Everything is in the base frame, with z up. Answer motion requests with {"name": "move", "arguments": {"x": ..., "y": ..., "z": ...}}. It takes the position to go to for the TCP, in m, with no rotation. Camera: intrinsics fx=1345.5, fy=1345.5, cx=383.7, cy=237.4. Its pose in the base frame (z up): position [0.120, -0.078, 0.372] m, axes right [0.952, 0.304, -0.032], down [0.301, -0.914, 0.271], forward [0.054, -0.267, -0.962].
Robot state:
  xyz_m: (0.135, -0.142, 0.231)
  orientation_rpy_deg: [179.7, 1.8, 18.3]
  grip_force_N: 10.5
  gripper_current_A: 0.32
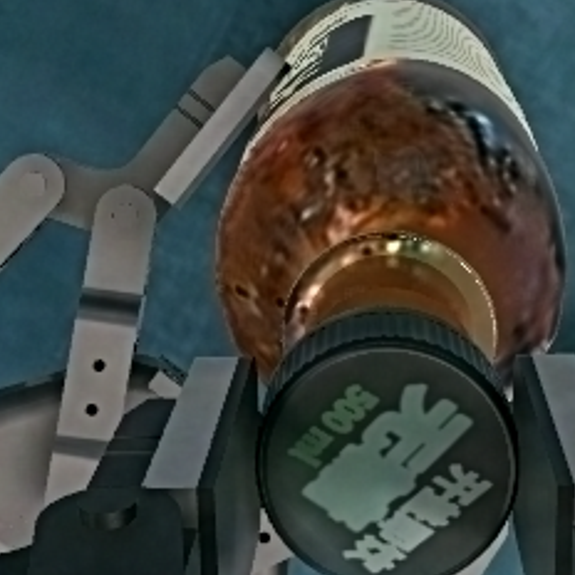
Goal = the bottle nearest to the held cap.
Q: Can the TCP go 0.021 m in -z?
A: {"name": "move", "arguments": {"x": 0.135, "y": -0.142, "z": 0.210}}
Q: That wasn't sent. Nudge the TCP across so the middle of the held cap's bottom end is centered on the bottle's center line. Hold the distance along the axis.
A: {"name": "move", "arguments": {"x": 0.136, "y": -0.144, "z": 0.231}}
